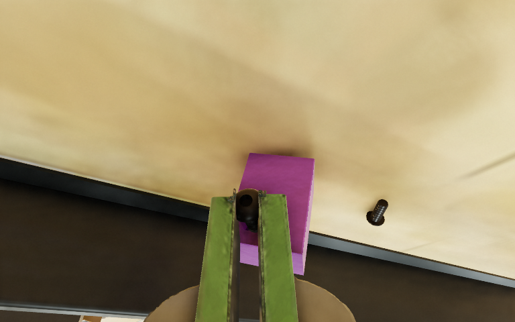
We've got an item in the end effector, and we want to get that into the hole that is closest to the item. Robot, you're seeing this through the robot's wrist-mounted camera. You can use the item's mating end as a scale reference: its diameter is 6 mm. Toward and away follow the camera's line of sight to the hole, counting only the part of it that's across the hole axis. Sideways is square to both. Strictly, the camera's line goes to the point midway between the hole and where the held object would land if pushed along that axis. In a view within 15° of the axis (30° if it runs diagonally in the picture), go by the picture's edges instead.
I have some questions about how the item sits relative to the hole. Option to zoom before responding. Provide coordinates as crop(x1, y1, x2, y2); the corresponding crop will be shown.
crop(220, 170, 320, 270)
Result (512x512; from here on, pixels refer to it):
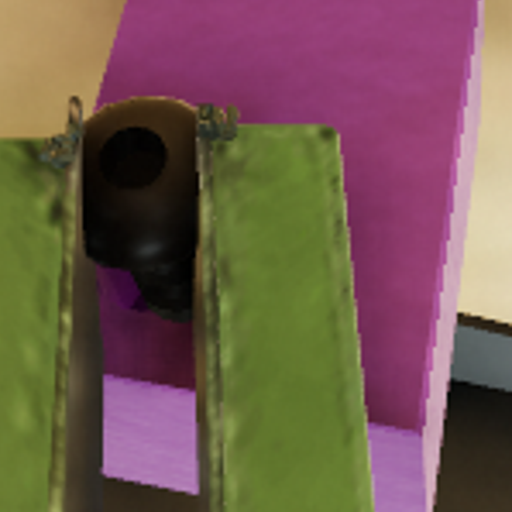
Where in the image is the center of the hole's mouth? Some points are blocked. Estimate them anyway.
(144, 264)
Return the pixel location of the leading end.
(185, 285)
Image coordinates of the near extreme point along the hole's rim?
(162, 306)
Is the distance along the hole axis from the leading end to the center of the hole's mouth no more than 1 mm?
no
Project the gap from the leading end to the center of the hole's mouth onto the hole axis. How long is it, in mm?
6.0 mm
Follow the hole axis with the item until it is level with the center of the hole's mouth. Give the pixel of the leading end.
(199, 317)
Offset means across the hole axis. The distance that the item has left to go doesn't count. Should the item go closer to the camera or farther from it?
Farther
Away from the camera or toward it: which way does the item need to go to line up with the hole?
away
